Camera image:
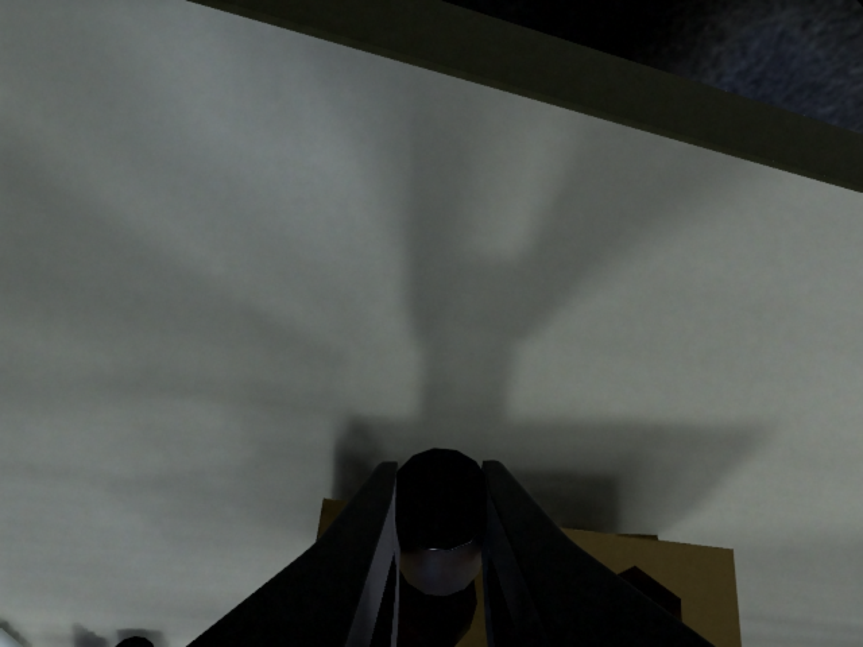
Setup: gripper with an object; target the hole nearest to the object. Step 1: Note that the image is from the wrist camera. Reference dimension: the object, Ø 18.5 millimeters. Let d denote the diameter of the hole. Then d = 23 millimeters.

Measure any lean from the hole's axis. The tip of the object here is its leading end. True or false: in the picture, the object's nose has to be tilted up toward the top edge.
True
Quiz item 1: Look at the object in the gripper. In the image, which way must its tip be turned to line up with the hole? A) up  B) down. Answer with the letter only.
A
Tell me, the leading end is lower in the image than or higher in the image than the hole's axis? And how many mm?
9.0 mm higher
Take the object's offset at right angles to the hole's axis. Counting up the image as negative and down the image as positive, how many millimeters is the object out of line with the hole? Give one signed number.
-9.0 mm
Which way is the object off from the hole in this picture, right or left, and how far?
Right, 3.4 mm
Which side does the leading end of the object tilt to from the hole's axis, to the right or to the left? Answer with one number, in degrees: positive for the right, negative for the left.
+6
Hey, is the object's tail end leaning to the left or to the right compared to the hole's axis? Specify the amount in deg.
6° left
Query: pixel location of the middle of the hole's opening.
[421, 596]
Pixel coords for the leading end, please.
[439, 549]
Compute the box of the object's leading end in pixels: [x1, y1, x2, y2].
[395, 504, 483, 596]
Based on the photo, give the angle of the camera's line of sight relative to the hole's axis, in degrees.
7
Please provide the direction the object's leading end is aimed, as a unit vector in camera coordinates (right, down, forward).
[0.01, 0.47, 0.88]
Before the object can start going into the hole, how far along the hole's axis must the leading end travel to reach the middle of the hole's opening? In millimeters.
Can't tell exactly when looking along the axis: roughly 0 to 10 mm. A look from the side would help.
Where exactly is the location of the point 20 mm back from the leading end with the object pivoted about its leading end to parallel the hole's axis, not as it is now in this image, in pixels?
[451, 533]
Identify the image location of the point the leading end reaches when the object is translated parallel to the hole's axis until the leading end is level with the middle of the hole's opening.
[438, 550]
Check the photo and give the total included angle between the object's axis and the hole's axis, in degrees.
7
